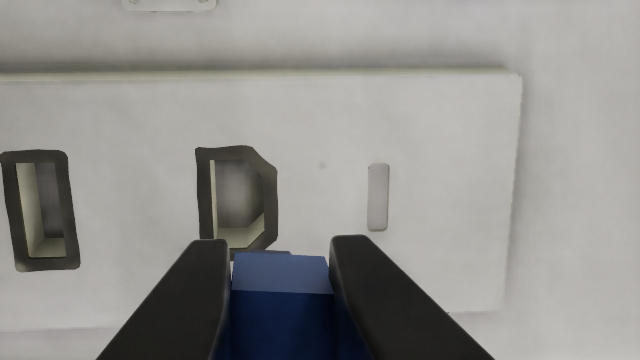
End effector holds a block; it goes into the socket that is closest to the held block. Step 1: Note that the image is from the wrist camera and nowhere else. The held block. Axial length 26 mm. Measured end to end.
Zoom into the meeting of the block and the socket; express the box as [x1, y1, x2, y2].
[100, 10, 450, 360]
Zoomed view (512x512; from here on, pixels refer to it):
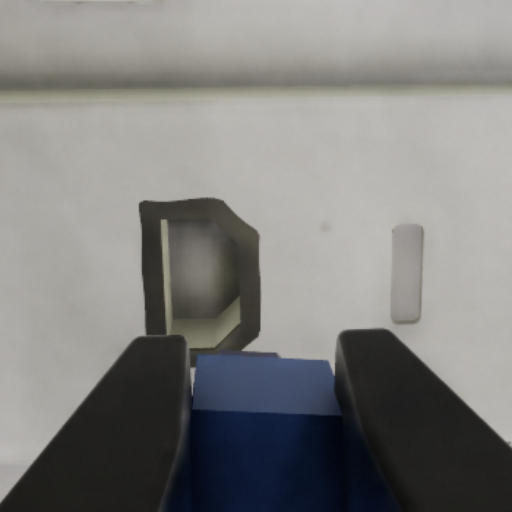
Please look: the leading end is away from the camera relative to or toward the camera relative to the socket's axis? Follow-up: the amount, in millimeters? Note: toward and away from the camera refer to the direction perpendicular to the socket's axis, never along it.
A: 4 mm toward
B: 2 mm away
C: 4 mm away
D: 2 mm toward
C
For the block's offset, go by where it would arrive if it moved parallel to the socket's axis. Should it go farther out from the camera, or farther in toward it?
Farther in toward the camera, 4 mm.
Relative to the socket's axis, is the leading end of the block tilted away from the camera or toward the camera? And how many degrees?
away, 9 degrees
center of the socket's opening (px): [201, 286]
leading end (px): [253, 430]
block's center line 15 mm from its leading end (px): [257, 488]
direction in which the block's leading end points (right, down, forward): [-0.09, -0.16, 0.98]
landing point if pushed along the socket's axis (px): [249, 314]
